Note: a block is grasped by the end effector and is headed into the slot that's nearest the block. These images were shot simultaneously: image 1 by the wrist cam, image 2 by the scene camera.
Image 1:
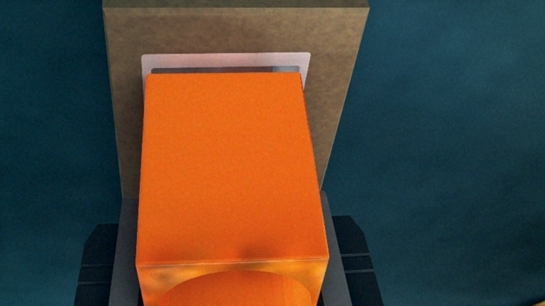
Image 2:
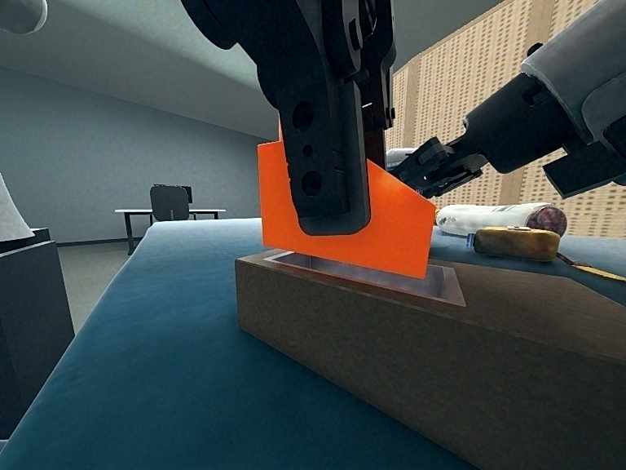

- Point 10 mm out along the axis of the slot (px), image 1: [223, 198]
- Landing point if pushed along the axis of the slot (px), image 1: [221, 150]
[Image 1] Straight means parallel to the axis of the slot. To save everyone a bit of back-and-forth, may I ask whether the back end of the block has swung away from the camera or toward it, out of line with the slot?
Away
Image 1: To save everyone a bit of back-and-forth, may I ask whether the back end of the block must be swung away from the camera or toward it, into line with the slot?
Toward
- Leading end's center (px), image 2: [340, 248]
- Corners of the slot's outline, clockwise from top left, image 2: [270, 259], [310, 247], [442, 267], [447, 299]
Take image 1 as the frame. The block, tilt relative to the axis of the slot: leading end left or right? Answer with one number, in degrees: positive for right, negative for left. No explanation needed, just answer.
+4.0
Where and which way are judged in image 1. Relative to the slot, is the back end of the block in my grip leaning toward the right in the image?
No
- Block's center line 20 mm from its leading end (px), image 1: [226, 245]
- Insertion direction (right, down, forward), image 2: [-0.01, 0.99, 0.15]
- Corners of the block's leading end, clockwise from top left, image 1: [145, 72], [301, 70], [278, 236], [166, 240]
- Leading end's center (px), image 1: [223, 168]
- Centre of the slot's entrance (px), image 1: [219, 165]
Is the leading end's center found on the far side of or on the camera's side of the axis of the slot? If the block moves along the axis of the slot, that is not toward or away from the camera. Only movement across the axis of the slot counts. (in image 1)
Camera's side
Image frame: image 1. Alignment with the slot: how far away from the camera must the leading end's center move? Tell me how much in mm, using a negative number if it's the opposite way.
+5
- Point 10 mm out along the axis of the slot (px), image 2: [352, 239]
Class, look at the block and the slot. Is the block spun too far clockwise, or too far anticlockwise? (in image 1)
anticlockwise
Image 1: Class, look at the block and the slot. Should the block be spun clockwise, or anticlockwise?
clockwise
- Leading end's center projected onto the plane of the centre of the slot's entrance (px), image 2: [339, 261]
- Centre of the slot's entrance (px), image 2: [351, 263]
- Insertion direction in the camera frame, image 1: [-0.15, -0.75, 0.64]
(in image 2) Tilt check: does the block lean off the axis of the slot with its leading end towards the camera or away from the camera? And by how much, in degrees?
4.4 degrees away
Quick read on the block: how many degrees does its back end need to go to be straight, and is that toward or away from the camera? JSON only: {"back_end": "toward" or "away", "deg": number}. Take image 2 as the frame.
{"back_end": "away", "deg": 4.4}
